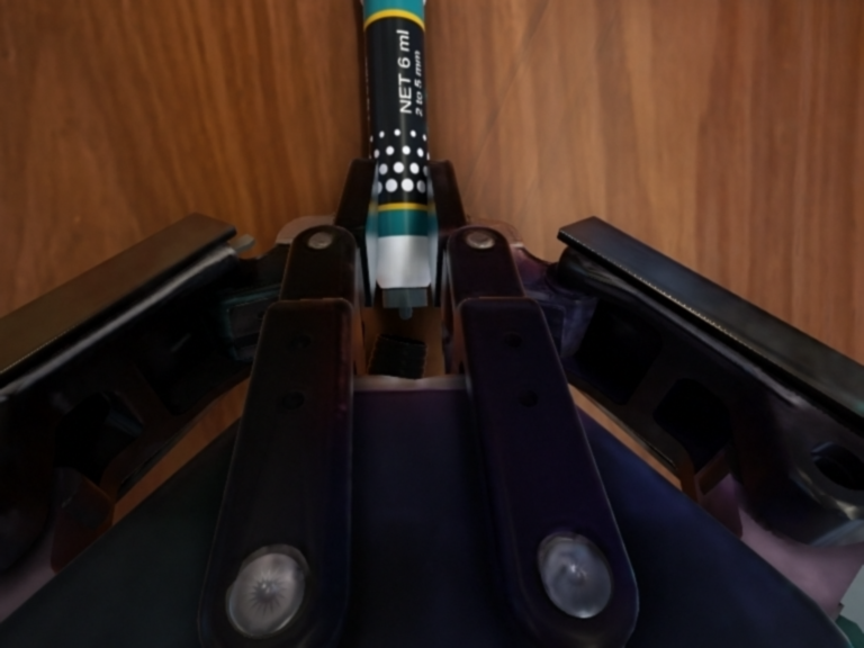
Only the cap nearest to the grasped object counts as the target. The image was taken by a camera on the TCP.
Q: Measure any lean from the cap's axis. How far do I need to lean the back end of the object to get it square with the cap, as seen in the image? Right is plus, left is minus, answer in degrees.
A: 13.8°
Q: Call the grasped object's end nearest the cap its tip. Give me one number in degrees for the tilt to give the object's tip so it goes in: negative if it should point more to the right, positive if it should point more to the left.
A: +13.8°
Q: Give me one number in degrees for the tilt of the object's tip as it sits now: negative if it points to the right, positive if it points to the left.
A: -13.8°
